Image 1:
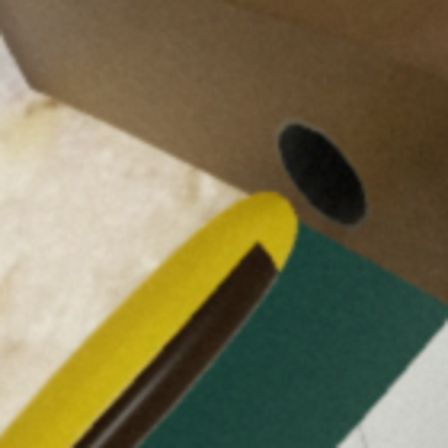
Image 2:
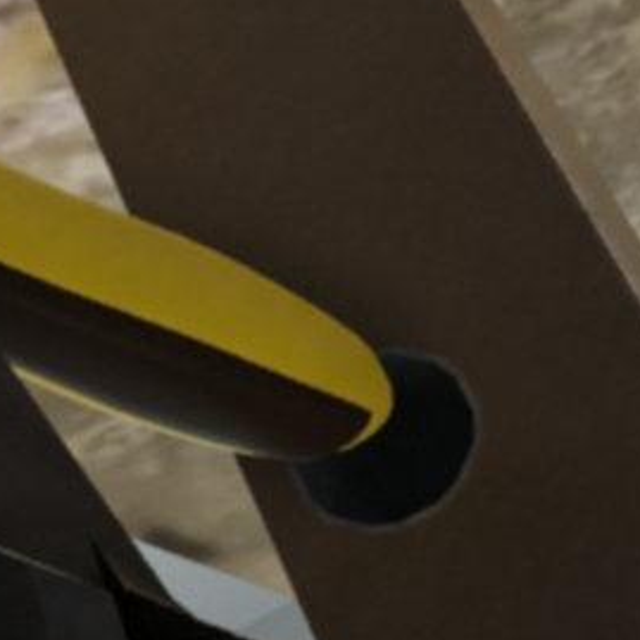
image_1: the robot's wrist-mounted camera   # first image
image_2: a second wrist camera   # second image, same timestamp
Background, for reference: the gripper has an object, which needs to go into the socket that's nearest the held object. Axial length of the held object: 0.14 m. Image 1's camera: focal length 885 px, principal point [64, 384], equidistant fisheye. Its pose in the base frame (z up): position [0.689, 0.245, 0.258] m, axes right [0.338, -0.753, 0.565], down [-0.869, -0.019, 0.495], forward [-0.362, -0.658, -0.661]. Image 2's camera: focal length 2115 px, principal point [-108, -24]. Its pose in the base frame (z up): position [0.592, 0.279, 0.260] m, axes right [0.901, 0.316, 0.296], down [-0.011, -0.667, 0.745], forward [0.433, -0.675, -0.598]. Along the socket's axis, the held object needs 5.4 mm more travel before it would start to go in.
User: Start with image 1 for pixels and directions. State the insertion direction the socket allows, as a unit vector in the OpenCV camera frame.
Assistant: [0.73, -0.67, 0.12]
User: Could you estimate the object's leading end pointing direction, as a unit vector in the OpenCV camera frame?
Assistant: [0.68, -0.73, 0.01]
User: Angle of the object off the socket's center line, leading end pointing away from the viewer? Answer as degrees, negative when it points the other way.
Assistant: -6
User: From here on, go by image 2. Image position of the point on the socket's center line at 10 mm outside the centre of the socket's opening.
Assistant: [330, 402]
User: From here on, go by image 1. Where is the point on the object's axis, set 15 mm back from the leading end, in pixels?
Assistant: [184, 315]
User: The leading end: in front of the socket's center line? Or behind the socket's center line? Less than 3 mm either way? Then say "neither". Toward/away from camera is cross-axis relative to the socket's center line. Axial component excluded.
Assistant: neither
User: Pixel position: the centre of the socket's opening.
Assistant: [321, 175]
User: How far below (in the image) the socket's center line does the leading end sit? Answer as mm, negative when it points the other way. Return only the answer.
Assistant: -0.3
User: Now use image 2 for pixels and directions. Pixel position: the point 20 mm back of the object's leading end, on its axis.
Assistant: [204, 350]
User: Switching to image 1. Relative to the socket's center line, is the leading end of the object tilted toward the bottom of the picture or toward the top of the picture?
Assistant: up
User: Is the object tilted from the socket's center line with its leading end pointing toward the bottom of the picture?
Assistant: no
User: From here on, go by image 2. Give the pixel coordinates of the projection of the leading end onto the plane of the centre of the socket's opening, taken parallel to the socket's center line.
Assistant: [386, 435]
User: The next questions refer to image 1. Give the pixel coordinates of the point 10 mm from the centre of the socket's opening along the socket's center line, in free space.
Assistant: [255, 237]
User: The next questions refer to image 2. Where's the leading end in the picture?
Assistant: [359, 416]
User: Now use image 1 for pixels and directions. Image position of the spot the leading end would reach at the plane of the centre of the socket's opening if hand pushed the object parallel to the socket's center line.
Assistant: [320, 172]
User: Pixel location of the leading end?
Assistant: [285, 205]
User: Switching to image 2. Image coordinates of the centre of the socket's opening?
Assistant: [382, 438]
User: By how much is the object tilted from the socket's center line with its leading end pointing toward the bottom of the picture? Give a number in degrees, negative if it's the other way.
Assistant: -1
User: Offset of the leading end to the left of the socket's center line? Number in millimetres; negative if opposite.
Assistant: -0.3
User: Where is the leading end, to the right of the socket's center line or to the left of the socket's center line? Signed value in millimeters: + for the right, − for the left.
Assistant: 0.3
